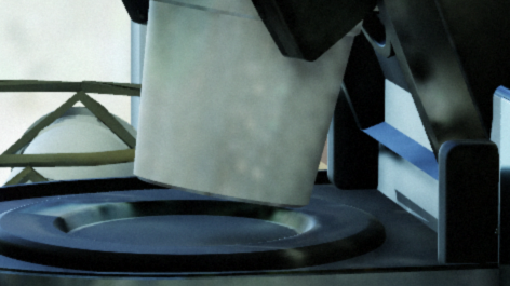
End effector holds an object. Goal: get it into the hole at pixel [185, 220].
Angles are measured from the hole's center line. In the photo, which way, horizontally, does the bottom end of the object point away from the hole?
Left
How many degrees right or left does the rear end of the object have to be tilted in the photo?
10° left.
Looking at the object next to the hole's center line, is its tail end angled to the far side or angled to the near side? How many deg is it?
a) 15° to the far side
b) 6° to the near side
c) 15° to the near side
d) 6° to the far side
d
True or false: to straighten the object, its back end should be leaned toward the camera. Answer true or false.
true
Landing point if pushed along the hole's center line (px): (220,231)
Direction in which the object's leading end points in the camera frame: [-0.18, 0.98, 0.01]
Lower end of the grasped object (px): (220,192)
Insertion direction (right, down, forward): [-0.01, 0.99, 0.11]
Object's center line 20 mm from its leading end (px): (237,97)
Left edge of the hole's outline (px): (55,221)
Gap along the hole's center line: 8.3 mm
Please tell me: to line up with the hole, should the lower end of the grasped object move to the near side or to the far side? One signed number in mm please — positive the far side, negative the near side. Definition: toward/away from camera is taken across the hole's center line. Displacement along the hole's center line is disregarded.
13.3
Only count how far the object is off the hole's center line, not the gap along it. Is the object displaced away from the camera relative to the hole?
No
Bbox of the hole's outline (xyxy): [56, 199, 313, 244]
